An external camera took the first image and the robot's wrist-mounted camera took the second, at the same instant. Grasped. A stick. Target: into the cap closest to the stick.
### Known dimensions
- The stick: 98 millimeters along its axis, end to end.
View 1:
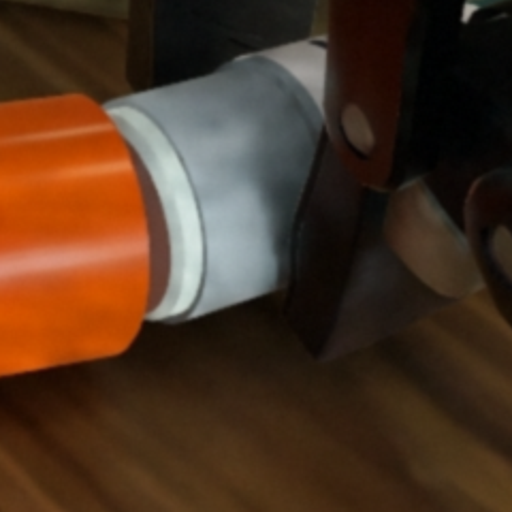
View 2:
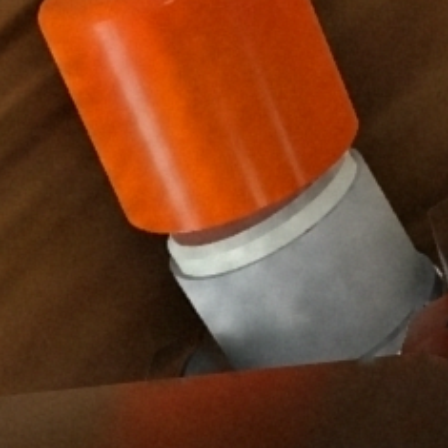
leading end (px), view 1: (115,220)
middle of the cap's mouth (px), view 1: (92,224)
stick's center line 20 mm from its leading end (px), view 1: (271,173)
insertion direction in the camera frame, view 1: [-0.91, 0.14, -0.38]
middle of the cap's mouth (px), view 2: (242,166)
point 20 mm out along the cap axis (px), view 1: (260,197)

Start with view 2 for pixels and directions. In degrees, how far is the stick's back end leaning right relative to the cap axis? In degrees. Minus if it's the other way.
8

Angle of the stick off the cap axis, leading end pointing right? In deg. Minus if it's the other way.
-8
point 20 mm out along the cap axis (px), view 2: (308,318)
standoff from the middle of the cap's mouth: 2.6 mm
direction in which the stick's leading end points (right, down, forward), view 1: [-0.86, 0.25, -0.44]
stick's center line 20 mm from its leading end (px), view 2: (338,329)
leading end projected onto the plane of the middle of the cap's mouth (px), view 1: (93,223)

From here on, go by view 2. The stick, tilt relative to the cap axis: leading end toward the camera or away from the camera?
away
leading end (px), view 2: (250,187)
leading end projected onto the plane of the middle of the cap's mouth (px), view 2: (242,167)
